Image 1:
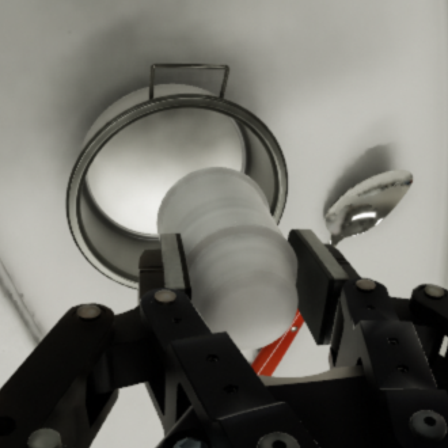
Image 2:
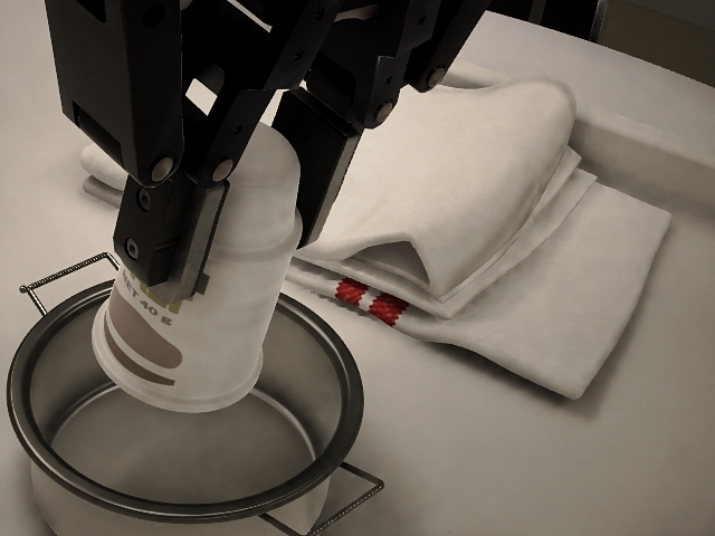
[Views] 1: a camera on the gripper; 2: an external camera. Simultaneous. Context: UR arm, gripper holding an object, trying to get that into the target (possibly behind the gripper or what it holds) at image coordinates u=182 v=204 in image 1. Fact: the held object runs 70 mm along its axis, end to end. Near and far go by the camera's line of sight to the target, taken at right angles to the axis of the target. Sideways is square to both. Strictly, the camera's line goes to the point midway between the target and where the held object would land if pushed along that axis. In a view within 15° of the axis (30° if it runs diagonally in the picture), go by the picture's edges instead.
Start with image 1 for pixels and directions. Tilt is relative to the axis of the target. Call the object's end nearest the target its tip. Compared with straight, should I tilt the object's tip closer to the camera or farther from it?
Closer to the camera.
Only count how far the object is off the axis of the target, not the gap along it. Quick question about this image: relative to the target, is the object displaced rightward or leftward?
It's displaced rightward.
